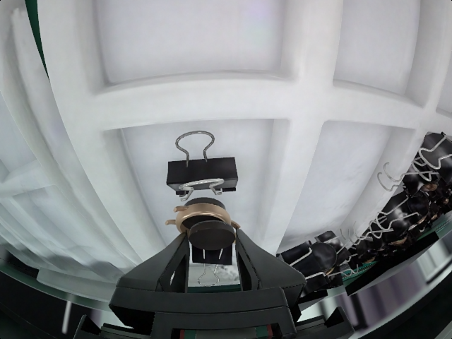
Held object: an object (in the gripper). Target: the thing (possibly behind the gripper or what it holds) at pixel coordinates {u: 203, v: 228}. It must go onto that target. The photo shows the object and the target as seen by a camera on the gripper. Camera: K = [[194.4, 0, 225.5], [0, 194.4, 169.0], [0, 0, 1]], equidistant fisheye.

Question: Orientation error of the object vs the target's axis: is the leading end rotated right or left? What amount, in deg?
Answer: 0°

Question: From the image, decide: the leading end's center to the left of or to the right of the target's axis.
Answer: Right

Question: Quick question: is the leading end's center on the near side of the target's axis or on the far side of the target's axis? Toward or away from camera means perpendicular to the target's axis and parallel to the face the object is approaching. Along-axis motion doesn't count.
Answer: Far side
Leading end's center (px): (211, 232)
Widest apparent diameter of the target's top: 53 px
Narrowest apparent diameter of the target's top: 28 px
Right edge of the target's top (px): (229, 228)
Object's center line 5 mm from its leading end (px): (212, 238)
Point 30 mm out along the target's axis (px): (203, 266)
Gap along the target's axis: 0.5 mm
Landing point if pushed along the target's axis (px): (211, 231)
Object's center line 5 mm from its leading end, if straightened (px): (212, 238)
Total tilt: 1°
